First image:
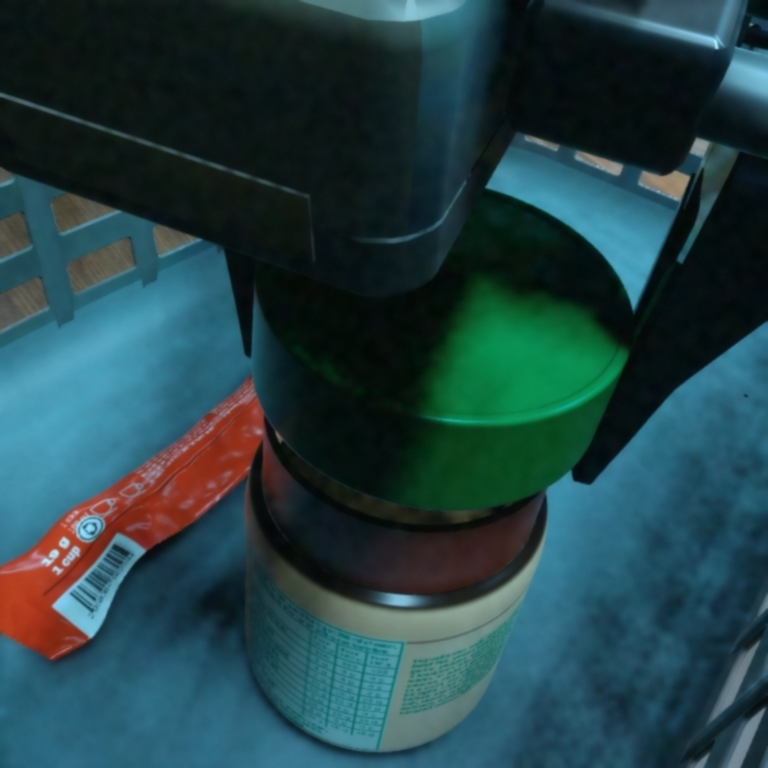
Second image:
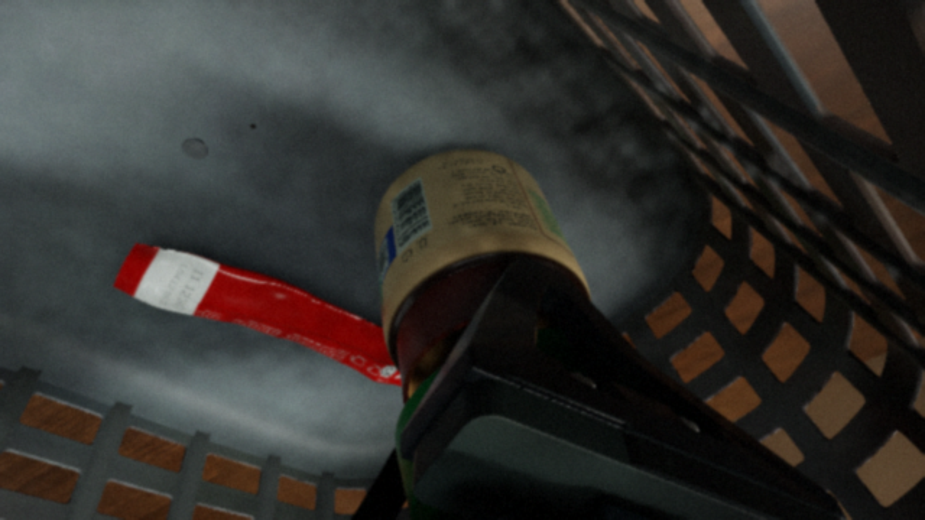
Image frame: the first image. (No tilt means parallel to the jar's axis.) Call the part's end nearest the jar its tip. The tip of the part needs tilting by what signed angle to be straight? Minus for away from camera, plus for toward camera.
+4°

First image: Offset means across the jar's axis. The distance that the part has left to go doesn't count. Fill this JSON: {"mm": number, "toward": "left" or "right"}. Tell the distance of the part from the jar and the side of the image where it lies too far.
{"mm": 1.0, "toward": "right"}

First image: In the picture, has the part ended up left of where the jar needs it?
No
